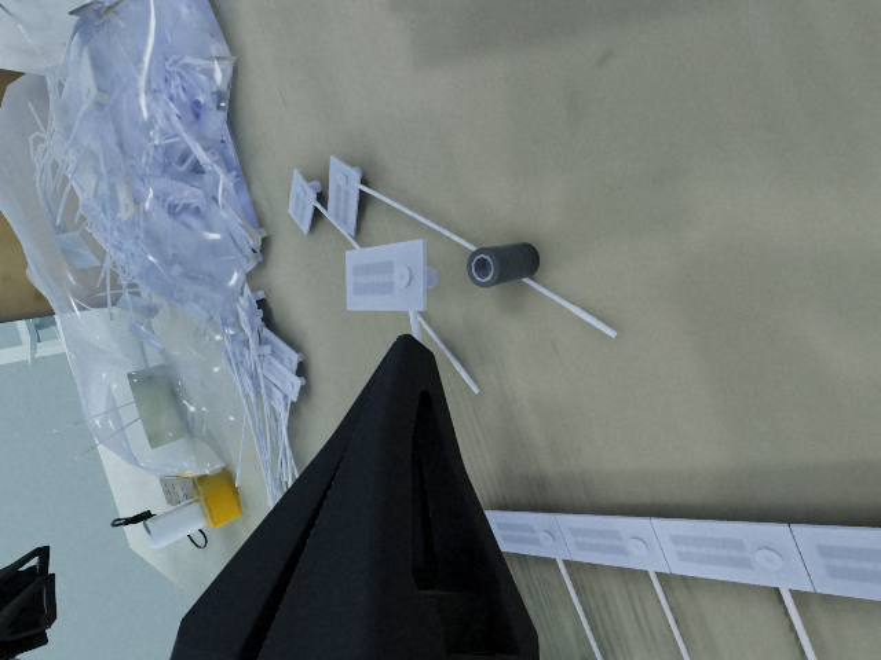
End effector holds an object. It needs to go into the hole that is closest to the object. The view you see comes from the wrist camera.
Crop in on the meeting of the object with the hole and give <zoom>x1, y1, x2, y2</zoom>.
<zoom>370, 200, 520, 350</zoom>
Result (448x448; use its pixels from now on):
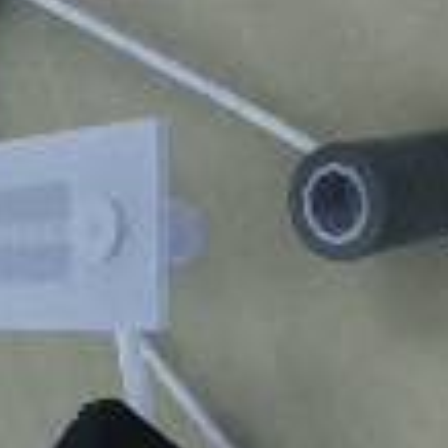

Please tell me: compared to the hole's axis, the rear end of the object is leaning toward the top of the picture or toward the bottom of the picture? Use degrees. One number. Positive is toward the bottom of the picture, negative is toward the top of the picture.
-10

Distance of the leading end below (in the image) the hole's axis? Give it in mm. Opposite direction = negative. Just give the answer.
0

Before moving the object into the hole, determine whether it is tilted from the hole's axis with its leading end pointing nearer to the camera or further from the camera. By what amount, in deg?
nearer, 1 degree

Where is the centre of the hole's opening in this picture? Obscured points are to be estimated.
(335, 203)

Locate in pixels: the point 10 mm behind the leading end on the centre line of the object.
(109, 228)

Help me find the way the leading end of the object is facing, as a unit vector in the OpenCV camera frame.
[0.70, -0.05, 0.71]

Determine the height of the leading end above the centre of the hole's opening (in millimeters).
27 mm

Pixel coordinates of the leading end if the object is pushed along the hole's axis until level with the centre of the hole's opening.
(336, 203)
